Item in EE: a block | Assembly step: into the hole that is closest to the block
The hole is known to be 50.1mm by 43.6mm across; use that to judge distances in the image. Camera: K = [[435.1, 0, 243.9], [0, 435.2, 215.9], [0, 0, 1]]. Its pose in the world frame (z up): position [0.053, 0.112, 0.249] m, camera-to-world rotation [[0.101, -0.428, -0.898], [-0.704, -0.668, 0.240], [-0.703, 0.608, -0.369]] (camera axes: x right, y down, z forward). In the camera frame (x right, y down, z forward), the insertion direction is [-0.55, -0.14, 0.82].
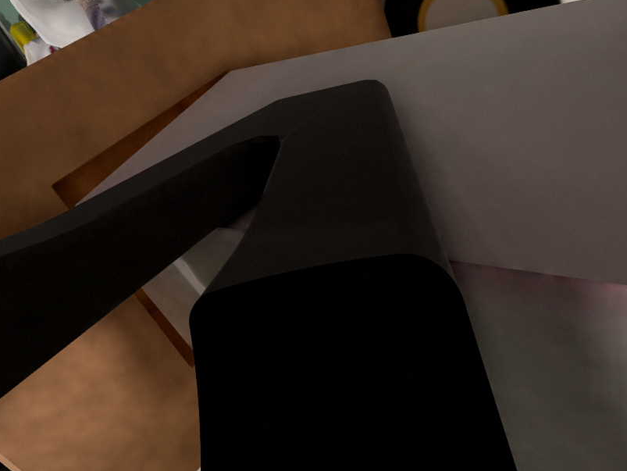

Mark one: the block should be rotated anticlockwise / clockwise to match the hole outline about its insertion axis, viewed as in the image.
clockwise
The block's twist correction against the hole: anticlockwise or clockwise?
The twist correction is clockwise.
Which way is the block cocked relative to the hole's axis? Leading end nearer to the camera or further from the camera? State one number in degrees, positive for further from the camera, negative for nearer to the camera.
-10.0
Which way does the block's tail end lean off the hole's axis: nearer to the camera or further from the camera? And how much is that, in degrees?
10.0° further
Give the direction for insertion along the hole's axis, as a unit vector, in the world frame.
[-0.74, 0.68, 0.00]
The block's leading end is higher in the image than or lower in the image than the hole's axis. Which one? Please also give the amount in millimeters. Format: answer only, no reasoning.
0.5 mm lower
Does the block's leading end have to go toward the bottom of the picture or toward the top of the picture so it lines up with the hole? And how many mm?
0.5 mm up
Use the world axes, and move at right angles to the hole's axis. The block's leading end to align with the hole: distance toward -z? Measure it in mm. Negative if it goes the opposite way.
0.3
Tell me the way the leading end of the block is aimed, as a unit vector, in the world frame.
[-0.68, 0.70, 0.21]
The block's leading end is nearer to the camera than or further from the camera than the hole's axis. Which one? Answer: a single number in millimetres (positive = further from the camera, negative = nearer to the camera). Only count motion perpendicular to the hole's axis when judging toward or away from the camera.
0.2
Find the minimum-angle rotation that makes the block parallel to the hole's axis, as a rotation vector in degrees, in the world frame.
[-8, -9, 3]
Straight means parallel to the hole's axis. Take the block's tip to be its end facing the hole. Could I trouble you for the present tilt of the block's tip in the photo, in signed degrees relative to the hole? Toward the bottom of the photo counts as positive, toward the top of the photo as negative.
+8.0°
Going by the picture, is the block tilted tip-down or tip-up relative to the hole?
tip-down
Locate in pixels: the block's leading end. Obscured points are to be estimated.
x=226, y=229
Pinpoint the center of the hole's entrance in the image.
x=209, y=222
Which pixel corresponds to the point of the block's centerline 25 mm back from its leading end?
x=330, y=240
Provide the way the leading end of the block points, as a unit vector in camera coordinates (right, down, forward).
[-0.71, -0.05, 0.70]
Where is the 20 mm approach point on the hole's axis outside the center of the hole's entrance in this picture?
x=263, y=238
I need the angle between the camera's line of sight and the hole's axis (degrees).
30.5
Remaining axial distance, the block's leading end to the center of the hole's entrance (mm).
7.0 mm
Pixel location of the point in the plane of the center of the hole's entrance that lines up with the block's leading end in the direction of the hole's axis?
x=210, y=224
